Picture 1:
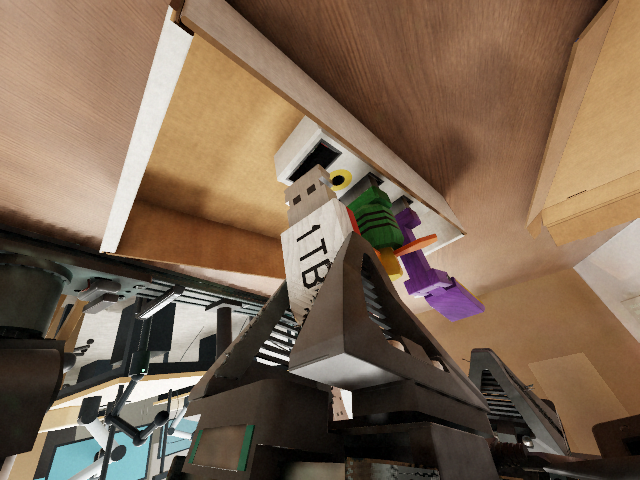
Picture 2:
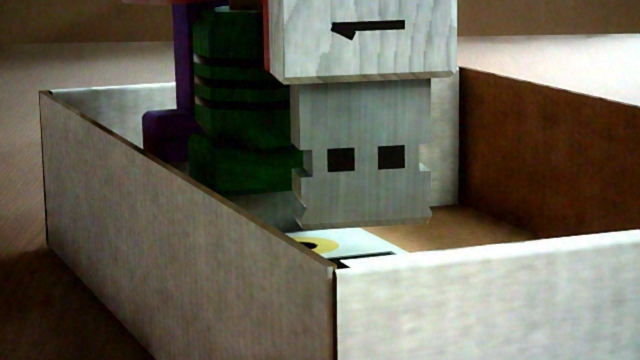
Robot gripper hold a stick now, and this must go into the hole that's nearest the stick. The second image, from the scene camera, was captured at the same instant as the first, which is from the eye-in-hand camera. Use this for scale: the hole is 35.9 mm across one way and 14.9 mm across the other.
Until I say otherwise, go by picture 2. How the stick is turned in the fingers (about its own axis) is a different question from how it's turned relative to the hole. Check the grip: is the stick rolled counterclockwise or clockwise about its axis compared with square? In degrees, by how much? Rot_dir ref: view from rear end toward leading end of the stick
clockwise, 10°

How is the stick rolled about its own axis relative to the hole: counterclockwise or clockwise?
clockwise

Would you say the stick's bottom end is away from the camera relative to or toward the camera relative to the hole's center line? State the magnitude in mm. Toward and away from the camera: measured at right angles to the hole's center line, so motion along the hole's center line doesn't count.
toward, 2.2 mm

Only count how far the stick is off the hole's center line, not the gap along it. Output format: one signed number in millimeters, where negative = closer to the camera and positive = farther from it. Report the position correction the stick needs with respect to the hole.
2.2

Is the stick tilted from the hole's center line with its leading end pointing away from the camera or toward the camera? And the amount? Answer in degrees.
away, 1°
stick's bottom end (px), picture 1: (305, 180)
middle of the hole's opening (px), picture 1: (313, 166)
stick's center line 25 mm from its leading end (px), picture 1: (311, 206)
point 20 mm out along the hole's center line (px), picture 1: (318, 185)
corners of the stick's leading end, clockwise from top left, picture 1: (283, 189), (318, 162), (328, 171), (295, 197)
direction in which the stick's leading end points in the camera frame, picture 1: [-0.19, -0.83, 0.52]
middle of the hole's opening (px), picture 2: (332, 267)
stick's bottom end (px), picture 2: (361, 222)
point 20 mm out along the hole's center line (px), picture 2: (331, 192)
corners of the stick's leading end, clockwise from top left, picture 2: (293, 221), (418, 214), (430, 224), (302, 232)
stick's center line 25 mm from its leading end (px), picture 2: (360, 127)
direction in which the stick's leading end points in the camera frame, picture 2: [0.02, 0.98, 0.19]
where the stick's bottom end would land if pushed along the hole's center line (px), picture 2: (362, 269)
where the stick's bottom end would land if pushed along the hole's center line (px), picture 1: (303, 169)

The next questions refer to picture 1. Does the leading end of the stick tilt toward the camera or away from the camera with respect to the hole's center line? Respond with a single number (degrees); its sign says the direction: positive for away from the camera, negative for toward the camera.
1

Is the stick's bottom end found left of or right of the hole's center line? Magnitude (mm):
left, 8.0 mm

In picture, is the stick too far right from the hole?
No

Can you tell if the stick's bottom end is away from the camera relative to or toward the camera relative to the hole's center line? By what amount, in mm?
away, 0.2 mm
